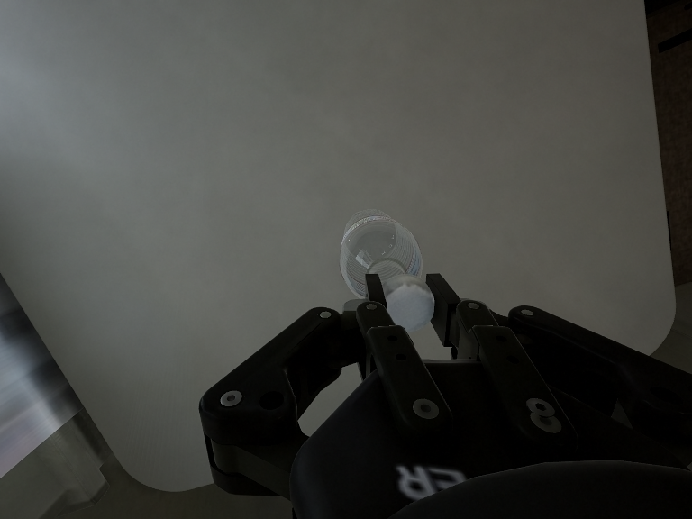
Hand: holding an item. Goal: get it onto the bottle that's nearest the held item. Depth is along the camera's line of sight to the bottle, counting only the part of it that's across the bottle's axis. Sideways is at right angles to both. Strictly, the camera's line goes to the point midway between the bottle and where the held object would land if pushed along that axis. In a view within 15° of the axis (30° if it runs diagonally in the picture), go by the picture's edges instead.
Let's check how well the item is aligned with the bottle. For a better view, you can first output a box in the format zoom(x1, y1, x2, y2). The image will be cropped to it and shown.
zoom(350, 230, 450, 330)
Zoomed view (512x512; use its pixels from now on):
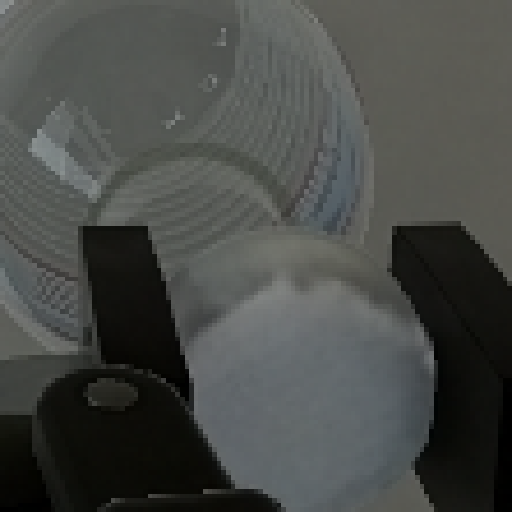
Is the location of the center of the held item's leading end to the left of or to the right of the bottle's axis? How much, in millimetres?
Right, 4.4 mm
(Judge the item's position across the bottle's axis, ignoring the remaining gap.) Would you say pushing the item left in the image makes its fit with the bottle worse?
No
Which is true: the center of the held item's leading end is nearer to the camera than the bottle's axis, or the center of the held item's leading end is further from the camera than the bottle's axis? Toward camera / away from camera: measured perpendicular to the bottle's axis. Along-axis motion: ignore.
Further
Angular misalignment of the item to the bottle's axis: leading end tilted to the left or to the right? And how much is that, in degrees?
0°
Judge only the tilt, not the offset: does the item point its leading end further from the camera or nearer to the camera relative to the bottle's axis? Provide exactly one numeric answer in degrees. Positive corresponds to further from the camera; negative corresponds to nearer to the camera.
-4
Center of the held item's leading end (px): [276, 354]
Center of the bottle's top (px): [200, 277]
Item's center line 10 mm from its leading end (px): [296, 398]
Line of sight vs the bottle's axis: 20°
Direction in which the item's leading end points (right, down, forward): [-0.01, -0.30, 0.95]
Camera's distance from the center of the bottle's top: 18.8 cm
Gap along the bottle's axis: 24.0 mm
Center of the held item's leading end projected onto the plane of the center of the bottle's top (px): [242, 280]
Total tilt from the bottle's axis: 4°
